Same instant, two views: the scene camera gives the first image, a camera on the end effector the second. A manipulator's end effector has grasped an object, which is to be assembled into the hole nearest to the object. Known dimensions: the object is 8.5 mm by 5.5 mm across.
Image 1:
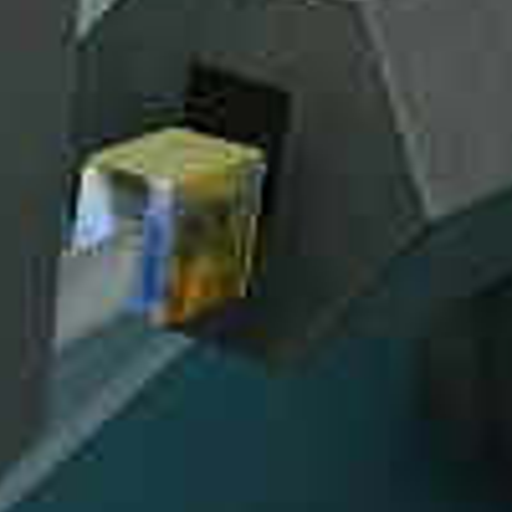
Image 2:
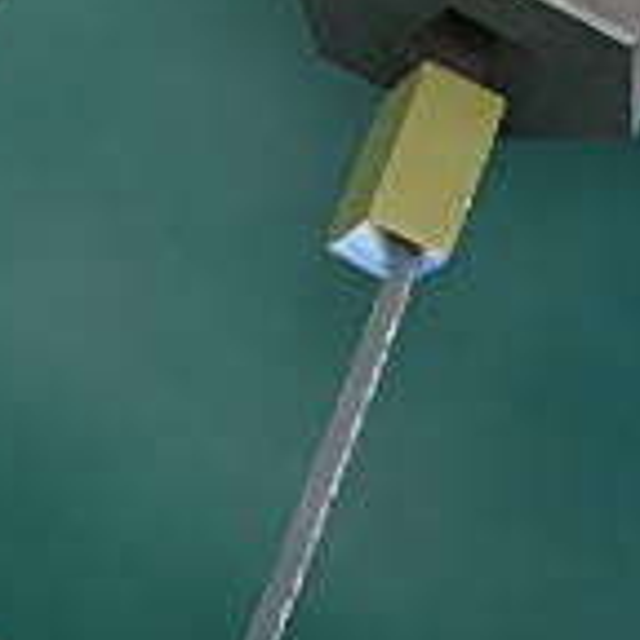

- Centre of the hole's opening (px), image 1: (227, 156)
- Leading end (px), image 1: (213, 210)
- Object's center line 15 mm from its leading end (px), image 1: (90, 254)
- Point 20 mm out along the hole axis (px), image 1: (59, 227)
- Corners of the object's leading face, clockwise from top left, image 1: (181, 124), (270, 147), (246, 296), (158, 272)
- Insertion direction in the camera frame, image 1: [0.45, -0.21, 0.87]
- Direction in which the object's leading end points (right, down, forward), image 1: [0.44, -0.17, 0.88]
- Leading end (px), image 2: (444, 96)
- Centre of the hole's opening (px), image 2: (463, 52)
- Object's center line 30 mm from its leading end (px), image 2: (269, 539)
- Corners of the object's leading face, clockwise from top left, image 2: (383, 98), (431, 55), (510, 94), (457, 135)
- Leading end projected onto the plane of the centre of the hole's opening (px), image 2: (455, 68)
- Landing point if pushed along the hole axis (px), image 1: (230, 203)
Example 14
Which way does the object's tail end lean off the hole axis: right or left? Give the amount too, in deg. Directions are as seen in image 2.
Right, 0.7°
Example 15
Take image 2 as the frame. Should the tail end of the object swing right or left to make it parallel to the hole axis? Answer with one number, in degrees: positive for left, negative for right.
+0.7
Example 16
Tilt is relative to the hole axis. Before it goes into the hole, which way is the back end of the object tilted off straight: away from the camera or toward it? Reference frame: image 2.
The back end is tilted 2.1° toward the camera.
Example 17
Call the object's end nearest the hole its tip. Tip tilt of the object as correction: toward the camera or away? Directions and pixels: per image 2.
As correction, the tip should be tilted 2.1° toward the camera.
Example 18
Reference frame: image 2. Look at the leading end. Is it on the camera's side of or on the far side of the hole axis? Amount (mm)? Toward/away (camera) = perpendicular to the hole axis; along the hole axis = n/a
Far side, 3 mm
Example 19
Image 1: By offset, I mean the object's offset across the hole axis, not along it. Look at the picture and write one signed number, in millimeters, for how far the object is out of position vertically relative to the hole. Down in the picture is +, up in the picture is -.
+2 mm
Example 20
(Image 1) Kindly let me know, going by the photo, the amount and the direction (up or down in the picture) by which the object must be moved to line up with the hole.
Up, 2 mm
